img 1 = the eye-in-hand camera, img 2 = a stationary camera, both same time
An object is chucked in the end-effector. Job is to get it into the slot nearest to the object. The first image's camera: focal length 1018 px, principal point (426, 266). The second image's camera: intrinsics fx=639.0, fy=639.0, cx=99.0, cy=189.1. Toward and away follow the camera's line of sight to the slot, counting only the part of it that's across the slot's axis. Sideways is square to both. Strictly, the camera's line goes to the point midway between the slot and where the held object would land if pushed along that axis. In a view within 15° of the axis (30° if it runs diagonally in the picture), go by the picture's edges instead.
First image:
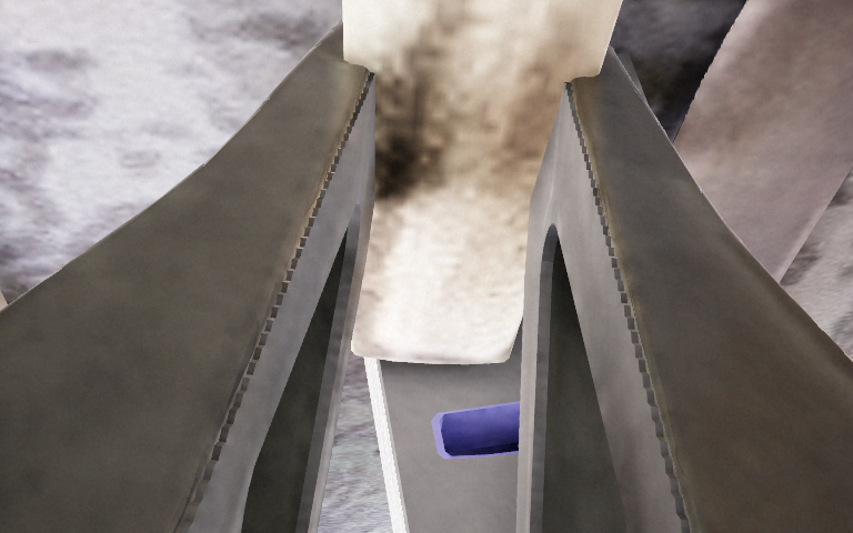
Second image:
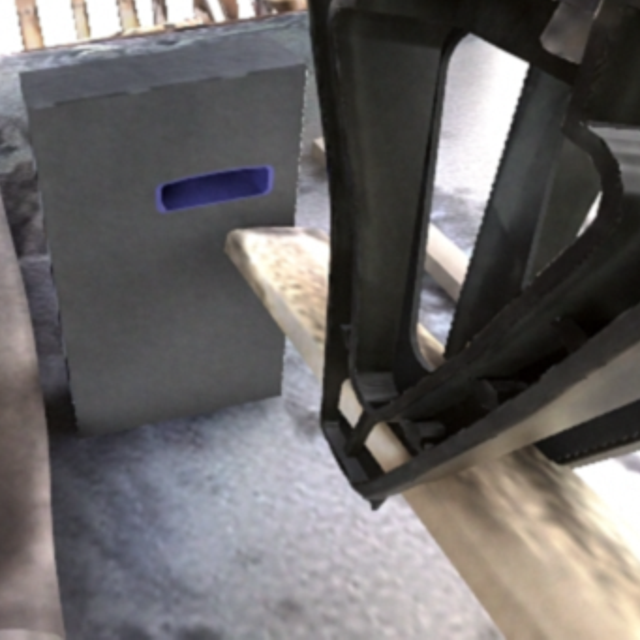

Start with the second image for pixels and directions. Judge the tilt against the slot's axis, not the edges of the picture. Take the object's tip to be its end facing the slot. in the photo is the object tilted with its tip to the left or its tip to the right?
left

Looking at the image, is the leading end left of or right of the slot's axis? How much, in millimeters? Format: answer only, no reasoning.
Right, 3.5 mm

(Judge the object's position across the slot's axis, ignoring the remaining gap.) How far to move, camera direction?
16.2 mm toward the camera.

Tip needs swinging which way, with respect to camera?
Toward the camera.

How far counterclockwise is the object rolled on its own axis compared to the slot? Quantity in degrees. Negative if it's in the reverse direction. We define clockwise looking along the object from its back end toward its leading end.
-12

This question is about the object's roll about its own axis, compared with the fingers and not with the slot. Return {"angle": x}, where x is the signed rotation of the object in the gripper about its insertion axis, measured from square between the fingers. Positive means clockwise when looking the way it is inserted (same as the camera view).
{"angle": -3}

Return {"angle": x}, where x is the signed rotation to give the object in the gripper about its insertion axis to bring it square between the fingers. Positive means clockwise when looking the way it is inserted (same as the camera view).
{"angle": 3}

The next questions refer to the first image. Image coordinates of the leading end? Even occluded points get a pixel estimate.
(430, 343)

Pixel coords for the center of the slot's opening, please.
(522, 426)

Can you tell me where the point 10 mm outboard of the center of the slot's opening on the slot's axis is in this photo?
(534, 396)

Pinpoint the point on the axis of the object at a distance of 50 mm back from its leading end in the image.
(460, 132)

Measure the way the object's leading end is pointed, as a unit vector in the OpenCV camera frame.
[-0.06, 0.48, 0.88]

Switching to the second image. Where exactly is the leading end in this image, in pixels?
(274, 239)

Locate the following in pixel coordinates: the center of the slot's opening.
(215, 187)

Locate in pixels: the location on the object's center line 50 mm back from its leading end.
(429, 415)

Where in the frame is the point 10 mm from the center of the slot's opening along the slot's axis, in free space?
(233, 213)

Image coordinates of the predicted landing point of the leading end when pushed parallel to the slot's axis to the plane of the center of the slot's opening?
(264, 227)

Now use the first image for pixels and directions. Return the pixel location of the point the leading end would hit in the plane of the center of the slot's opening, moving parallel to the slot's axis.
(428, 359)

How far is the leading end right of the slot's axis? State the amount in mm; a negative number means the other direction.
-15.3

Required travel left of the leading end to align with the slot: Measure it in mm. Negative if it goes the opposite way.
-15.3
